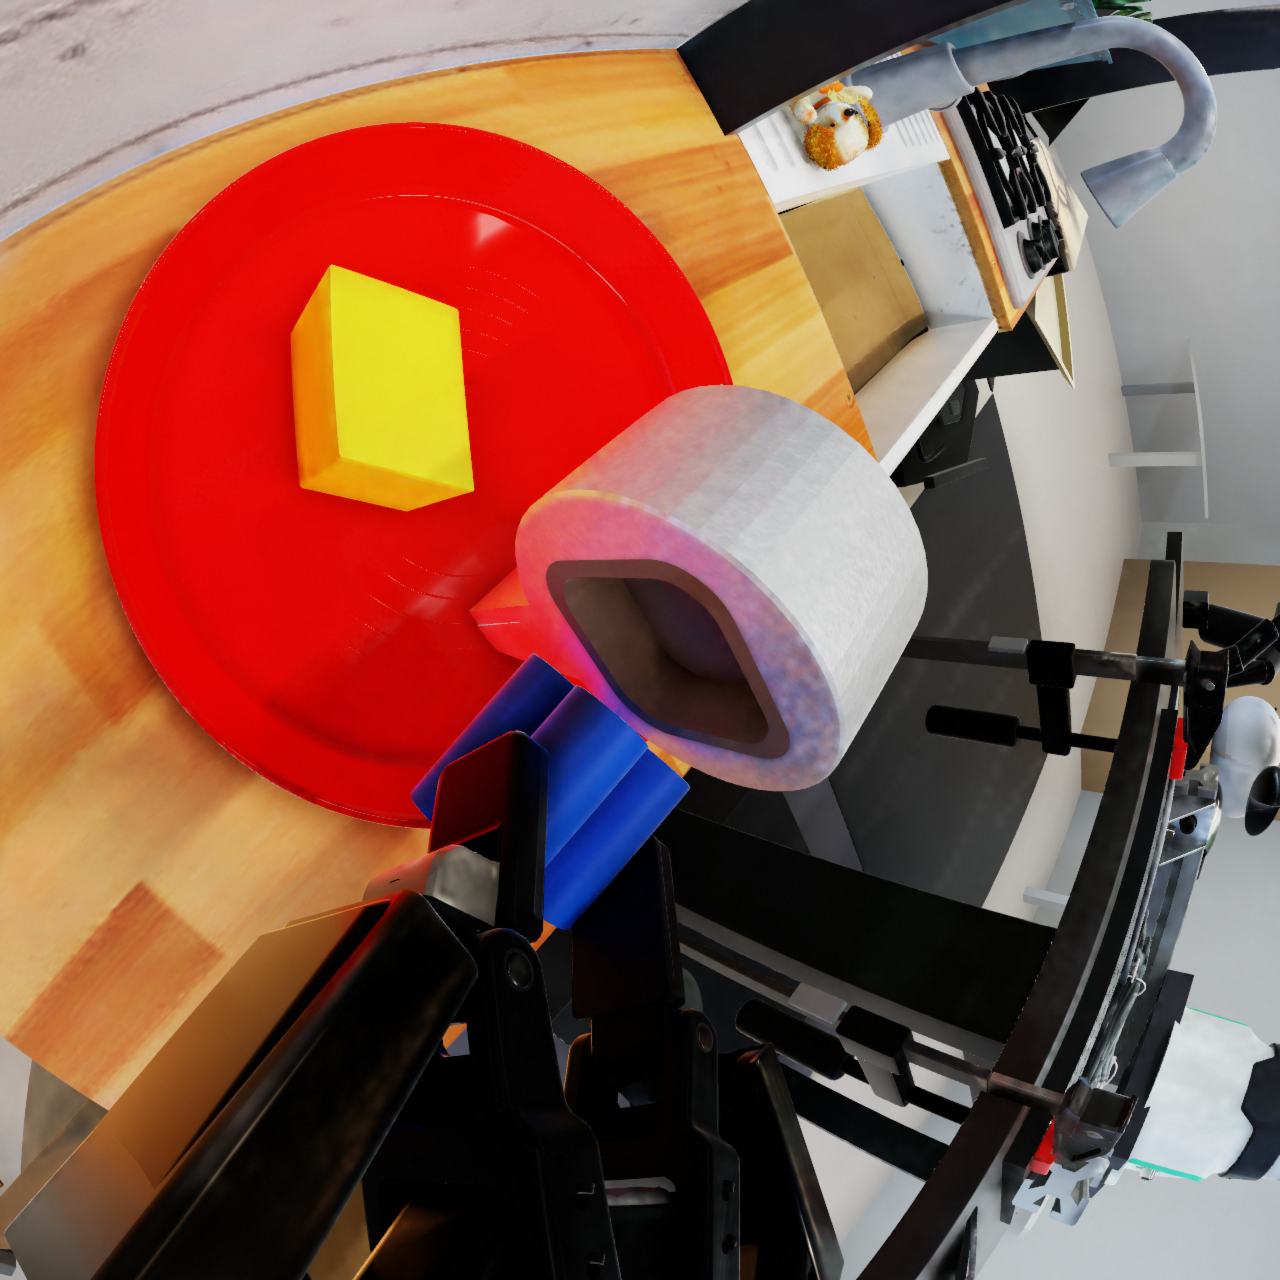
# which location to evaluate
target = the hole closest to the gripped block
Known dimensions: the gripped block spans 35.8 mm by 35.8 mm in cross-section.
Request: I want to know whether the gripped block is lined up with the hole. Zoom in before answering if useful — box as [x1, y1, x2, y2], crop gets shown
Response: [390, 430, 860, 900]
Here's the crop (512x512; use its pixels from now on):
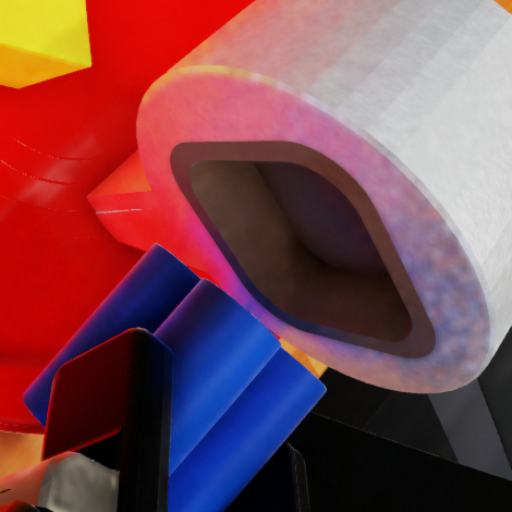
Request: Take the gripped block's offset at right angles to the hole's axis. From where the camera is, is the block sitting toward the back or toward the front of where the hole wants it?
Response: back
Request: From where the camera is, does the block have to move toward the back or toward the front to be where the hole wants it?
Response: front
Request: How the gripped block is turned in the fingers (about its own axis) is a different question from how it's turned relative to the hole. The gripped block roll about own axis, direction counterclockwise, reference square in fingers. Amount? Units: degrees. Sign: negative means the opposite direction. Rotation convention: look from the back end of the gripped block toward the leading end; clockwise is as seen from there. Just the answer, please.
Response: -7
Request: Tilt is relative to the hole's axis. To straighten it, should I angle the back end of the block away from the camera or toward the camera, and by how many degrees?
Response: Toward the camera, 16 degrees
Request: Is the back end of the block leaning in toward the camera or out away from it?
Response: away
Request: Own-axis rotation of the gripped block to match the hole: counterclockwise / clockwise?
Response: Counterclockwise
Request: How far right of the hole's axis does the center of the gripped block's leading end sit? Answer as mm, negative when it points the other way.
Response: 0
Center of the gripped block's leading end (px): [240, 316]
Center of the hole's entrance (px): [296, 252]
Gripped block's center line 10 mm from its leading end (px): [205, 356]
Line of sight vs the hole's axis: 63°
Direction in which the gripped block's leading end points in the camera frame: [0.64, -0.74, 0.20]
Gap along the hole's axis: 7 mm
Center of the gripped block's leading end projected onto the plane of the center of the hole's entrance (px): [263, 289]
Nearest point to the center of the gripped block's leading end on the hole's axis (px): [269, 283]
